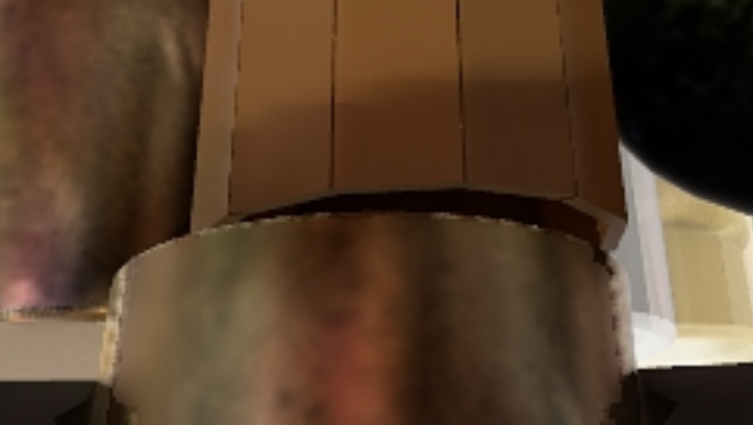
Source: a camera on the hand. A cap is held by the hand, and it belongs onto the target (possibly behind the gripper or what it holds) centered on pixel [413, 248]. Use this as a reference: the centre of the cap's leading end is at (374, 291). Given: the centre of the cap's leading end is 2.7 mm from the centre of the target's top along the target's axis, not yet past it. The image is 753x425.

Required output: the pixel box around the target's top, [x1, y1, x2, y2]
[191, 183, 625, 295]
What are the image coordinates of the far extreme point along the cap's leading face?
(378, 348)
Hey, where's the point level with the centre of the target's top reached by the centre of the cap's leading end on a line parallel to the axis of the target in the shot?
(374, 256)
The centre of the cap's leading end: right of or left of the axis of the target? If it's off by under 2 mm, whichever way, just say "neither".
Left
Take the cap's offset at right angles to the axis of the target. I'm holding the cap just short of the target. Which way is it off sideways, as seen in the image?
Left.
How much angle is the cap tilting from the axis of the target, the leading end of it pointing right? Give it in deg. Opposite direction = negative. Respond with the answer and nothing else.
1.3
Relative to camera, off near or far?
Far
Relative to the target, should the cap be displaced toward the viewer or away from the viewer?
Toward the viewer
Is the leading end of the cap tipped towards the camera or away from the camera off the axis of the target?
Away
